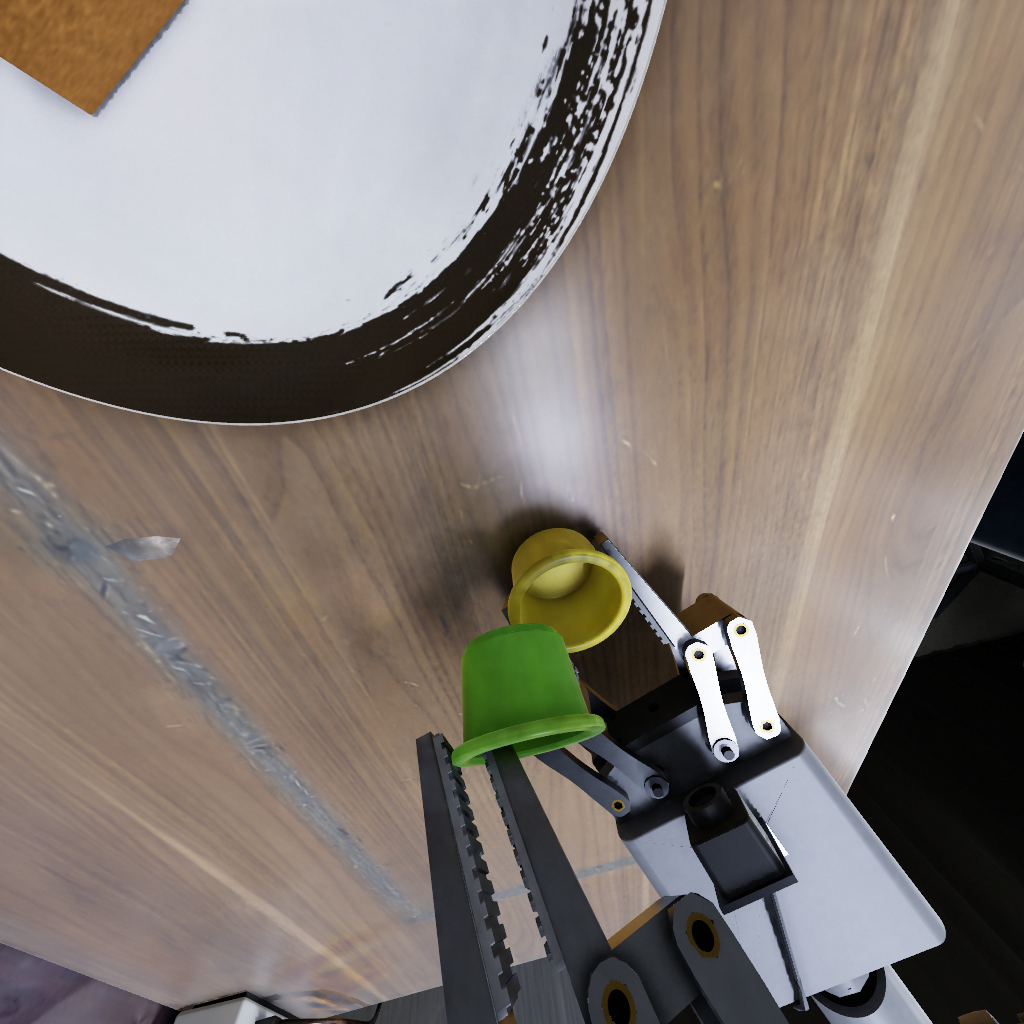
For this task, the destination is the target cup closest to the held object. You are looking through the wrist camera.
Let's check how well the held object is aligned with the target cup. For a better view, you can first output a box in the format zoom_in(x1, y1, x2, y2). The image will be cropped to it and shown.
zoom_in(360, 430, 720, 790)
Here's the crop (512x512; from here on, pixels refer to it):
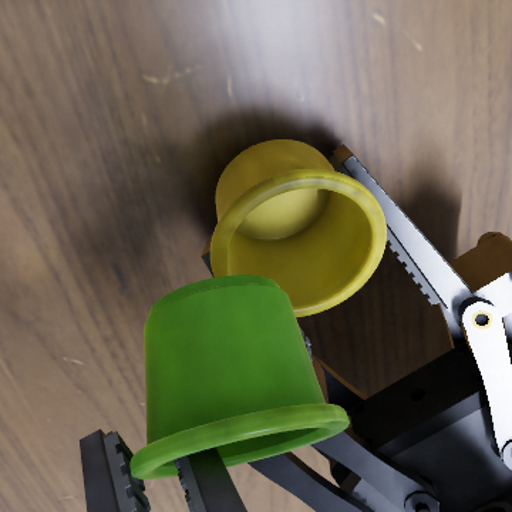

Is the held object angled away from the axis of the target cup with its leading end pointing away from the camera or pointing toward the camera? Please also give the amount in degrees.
Toward, 23.9 degrees

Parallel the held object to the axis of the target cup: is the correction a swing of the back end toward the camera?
Yes
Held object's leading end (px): [215, 303]
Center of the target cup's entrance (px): [301, 252]
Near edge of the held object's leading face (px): [200, 280]
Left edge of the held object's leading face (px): [151, 320]
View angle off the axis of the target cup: 44.1 degrees
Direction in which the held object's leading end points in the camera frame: [-0.18, -0.74, 0.65]
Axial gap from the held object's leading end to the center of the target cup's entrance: 13.1 mm
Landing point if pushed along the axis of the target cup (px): [209, 269]
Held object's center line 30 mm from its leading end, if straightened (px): [233, 409]
